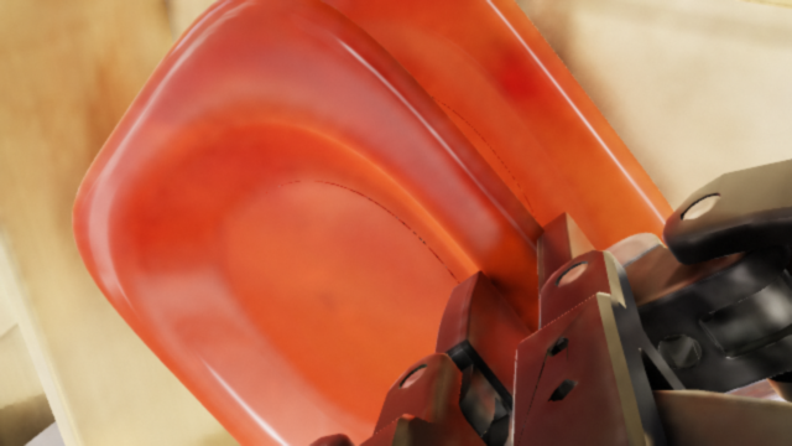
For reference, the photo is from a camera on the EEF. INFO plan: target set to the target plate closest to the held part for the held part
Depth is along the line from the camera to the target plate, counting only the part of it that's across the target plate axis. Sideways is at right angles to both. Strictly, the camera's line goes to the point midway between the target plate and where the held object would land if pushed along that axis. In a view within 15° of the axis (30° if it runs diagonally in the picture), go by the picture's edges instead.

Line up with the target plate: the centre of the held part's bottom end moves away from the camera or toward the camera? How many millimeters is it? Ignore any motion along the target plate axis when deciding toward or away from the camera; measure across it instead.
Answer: away, 11.0 mm
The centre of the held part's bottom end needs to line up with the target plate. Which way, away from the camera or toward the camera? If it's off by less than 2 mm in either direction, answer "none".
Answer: away
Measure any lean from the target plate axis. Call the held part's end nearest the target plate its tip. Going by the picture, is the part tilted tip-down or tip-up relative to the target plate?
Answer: tip-up
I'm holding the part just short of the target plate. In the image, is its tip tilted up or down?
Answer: Up
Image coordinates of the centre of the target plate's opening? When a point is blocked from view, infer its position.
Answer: (395, 233)
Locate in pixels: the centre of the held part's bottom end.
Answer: (352, 311)
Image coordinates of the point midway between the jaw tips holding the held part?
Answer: (539, 289)
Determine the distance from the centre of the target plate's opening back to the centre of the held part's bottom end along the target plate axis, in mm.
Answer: 41.7 mm
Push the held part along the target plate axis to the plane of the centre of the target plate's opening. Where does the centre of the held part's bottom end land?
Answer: (431, 235)
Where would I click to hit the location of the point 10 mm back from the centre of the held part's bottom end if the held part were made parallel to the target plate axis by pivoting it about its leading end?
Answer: (330, 333)
